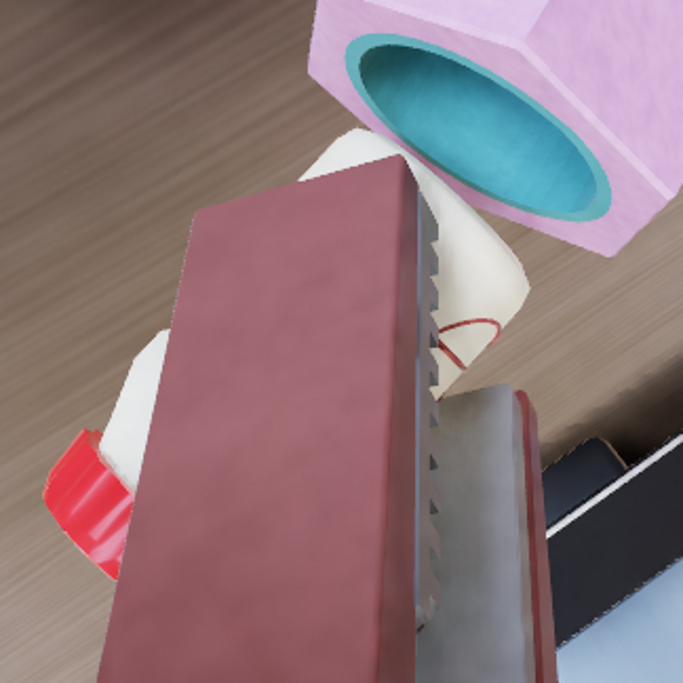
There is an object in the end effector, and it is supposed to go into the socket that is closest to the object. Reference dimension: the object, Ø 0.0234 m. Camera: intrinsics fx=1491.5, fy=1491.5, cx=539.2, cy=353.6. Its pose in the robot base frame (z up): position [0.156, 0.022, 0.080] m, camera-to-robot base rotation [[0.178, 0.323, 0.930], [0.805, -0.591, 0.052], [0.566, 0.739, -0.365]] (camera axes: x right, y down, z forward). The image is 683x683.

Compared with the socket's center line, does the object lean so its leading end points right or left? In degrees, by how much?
right, 11°
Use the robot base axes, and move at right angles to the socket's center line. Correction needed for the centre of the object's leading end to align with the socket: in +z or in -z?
+z
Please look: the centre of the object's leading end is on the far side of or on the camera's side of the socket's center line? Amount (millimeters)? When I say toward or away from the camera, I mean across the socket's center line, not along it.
far side, 6.4 mm
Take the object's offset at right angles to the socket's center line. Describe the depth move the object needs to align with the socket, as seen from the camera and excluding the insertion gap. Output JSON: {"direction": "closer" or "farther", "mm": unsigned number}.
{"direction": "closer", "mm": 6.4}
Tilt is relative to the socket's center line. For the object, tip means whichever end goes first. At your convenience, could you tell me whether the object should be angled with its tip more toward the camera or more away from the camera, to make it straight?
Away
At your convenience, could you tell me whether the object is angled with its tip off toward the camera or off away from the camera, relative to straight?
Toward
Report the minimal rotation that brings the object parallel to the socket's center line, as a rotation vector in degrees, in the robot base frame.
[-15, -2, -6]
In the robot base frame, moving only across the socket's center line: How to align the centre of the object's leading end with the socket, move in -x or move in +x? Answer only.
-x
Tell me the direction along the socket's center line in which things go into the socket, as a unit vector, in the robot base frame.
[0.06, 0.89, -0.44]
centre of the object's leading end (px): [449, 202]
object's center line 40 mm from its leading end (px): [155, 521]
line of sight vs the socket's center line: 69°
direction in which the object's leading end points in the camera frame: [0.67, -0.74, 0.07]
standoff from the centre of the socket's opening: 4.9 mm
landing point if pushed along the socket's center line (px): [475, 160]
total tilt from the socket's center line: 17°
